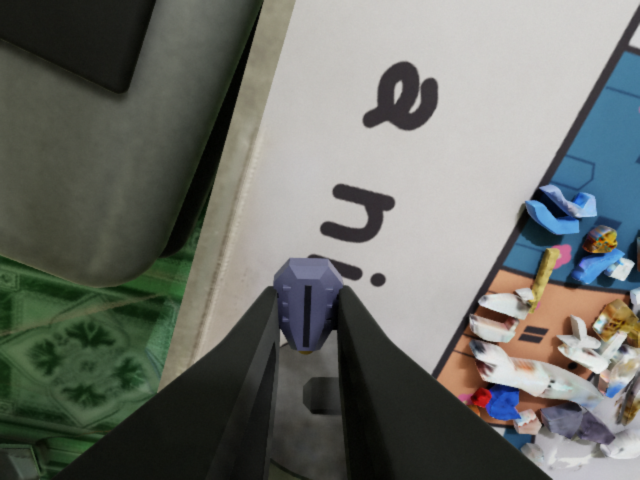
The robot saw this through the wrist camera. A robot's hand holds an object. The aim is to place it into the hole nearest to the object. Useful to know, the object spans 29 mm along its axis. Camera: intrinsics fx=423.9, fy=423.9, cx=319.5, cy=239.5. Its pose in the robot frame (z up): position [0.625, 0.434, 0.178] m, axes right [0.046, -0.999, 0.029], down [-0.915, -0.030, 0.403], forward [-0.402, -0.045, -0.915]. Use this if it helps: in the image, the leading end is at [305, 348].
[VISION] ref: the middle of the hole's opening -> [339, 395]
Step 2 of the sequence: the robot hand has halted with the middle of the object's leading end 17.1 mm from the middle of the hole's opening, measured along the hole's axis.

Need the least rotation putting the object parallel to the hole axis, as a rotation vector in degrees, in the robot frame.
[0, 3, 0]
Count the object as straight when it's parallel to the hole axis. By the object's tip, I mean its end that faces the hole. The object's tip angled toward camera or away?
away
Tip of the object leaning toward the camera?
No
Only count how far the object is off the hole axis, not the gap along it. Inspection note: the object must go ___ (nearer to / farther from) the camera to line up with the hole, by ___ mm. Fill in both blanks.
Farther from, 0.9 mm
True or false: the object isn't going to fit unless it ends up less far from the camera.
False
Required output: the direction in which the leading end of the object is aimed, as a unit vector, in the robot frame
[-1.00, 0.00, -0.05]
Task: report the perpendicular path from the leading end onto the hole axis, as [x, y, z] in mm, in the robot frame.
[0.0, -10.9, 0.0]
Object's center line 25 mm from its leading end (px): [308, 274]
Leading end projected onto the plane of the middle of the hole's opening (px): [303, 394]
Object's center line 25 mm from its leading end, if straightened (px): [308, 271]
